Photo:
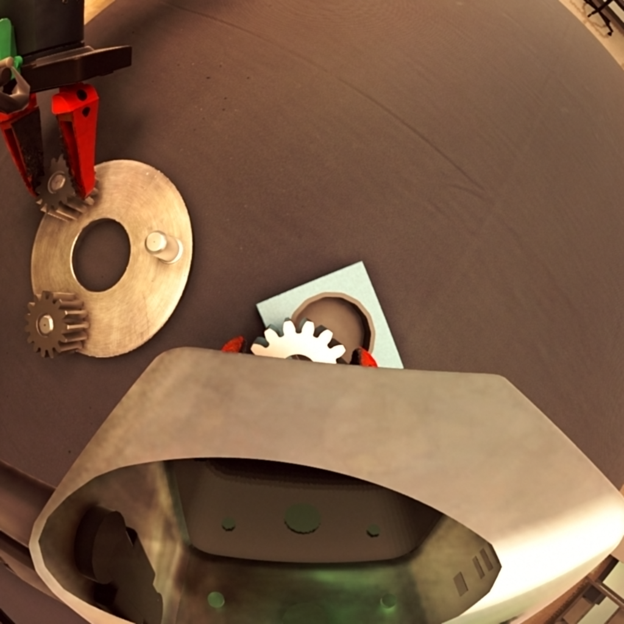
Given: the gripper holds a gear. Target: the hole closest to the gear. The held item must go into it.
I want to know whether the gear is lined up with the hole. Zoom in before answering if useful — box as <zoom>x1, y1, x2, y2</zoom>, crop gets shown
<zoom>70, 200, 360, 490</zoom>
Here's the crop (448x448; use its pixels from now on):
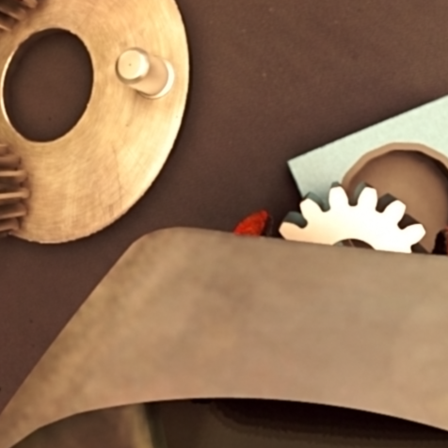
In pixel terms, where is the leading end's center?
x=348, y=249
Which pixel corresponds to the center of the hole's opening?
x=404, y=211
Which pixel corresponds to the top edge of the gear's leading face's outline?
x=348, y=180
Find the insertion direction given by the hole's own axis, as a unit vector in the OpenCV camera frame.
[-0.10, -0.01, 1.00]
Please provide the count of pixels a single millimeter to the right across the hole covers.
2.7
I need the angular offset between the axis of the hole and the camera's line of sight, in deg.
11 deg
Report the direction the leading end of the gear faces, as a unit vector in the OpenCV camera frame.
[-0.09, -0.03, 1.00]
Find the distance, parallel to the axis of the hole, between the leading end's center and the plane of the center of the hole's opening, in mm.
Can't tell exactly when looking along the axis: probably 19 to 37 mm. A look from the side would help.
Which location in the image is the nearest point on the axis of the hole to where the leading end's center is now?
x=417, y=219
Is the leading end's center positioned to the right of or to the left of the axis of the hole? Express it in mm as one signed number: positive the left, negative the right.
21.4
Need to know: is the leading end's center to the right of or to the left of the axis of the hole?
left
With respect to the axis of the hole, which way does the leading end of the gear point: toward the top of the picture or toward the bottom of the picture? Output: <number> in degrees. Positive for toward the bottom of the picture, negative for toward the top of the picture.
-1
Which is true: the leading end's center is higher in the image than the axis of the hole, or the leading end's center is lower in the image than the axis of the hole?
lower
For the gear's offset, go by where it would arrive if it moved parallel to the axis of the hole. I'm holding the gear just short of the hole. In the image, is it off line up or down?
down
